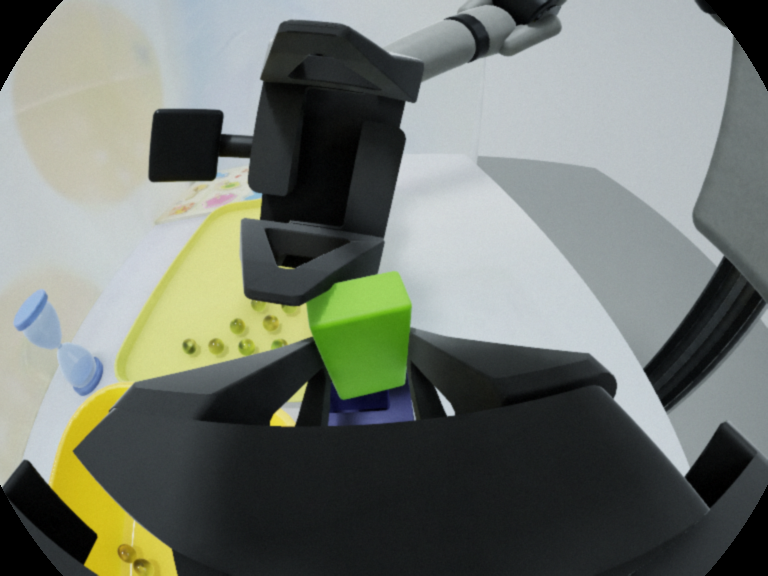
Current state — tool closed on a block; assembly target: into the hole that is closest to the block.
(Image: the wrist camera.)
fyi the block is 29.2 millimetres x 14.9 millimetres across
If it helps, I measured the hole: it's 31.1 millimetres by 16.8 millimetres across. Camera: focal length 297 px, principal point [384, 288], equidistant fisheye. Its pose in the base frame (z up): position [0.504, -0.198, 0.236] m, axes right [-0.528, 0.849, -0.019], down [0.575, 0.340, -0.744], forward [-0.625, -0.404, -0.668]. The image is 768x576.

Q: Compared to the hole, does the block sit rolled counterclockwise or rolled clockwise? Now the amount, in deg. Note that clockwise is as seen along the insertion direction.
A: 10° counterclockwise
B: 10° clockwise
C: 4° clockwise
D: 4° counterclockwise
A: A
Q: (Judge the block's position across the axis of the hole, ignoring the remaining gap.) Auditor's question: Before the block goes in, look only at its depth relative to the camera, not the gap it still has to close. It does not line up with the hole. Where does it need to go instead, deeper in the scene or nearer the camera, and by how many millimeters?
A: Nearer the camera, 2 mm
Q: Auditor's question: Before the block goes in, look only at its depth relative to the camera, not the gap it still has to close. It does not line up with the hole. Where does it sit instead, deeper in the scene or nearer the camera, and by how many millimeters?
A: Deeper in the scene, 2 mm
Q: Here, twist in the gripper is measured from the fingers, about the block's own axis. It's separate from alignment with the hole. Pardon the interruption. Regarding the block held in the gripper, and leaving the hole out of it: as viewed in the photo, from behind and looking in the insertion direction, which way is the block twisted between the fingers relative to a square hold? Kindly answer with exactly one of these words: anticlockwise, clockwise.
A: anticlockwise
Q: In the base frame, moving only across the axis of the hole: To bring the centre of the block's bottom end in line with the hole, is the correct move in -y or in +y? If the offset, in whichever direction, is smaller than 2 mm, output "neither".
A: -y
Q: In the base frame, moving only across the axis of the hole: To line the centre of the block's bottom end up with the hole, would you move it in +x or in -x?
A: +x
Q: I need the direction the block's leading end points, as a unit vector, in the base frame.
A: [-0.11, -0.06, -0.99]
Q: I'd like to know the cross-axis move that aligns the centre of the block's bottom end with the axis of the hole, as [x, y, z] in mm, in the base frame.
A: [6.8, -4.2, 0.0]
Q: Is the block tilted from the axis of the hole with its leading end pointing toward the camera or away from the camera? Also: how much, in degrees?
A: 7° away
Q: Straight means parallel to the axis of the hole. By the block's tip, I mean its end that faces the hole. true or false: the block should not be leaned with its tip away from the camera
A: true
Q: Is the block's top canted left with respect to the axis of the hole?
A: Yes
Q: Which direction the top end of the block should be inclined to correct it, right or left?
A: It should be inclined to the right.
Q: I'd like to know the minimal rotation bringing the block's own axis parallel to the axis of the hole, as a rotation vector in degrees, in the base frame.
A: [4, -6, 0]
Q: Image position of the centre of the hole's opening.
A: [355, 395]
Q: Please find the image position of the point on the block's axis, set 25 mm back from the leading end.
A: [365, 352]
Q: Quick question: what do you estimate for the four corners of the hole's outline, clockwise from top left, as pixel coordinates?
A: [322, 381], [387, 378], [390, 410], [321, 413]
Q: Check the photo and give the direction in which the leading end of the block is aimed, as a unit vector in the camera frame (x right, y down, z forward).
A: [0.02, 0.65, 0.76]
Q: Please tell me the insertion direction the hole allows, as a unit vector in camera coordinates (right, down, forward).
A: [0.02, 0.74, 0.67]
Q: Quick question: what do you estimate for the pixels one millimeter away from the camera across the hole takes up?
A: 1.9
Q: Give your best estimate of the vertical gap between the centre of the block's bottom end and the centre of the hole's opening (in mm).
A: 10
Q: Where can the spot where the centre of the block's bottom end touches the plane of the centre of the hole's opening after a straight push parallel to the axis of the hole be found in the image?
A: [370, 389]
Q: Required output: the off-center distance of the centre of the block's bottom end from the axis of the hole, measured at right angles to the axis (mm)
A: 8
